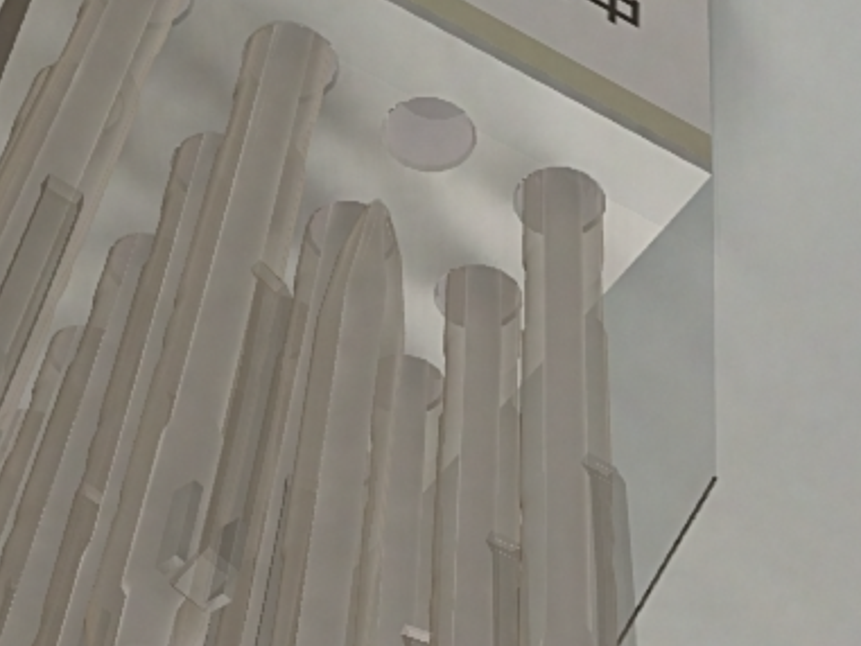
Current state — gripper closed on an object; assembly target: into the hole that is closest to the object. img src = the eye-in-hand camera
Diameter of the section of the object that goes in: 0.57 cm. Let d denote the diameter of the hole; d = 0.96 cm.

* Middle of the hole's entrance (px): [428, 134]
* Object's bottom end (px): [377, 199]
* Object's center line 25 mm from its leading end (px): [356, 361]
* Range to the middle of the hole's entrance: 22.0 cm
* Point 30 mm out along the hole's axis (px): [401, 322]
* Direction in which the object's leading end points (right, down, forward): [0.01, -0.67, 0.75]
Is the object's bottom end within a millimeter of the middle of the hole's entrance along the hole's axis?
No
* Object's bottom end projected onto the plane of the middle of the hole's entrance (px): [385, 152]
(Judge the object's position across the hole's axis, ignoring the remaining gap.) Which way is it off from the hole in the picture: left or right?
Left
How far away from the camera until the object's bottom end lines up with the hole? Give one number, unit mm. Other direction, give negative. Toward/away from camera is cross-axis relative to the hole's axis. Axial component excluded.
-3.4
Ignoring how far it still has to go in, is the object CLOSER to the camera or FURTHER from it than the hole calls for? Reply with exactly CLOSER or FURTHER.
FURTHER
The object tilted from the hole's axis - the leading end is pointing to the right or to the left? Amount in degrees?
1 degree left
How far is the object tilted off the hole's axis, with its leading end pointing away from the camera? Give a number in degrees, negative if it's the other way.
0
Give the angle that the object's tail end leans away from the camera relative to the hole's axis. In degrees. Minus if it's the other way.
0
